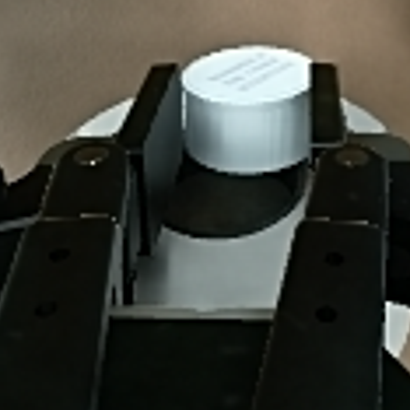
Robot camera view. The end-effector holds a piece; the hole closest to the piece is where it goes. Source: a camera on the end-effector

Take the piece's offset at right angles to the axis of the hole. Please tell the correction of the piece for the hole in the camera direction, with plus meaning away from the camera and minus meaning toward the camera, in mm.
-2.1 mm
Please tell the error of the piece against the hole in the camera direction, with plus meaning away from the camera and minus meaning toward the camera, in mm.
+2.1 mm
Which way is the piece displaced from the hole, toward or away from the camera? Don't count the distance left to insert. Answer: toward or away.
away
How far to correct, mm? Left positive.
6.6 mm
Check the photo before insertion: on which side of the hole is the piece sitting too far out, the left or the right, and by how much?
The right, 6.6 mm
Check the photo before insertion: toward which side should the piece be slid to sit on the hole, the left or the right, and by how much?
The left, 6.6 mm
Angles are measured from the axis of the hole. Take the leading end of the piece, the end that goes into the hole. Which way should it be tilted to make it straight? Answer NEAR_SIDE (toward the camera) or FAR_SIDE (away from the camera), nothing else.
FAR_SIDE
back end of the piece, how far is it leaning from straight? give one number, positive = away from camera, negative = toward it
+8°
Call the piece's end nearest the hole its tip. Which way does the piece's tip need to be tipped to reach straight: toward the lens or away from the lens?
Away from the lens, by 8°.
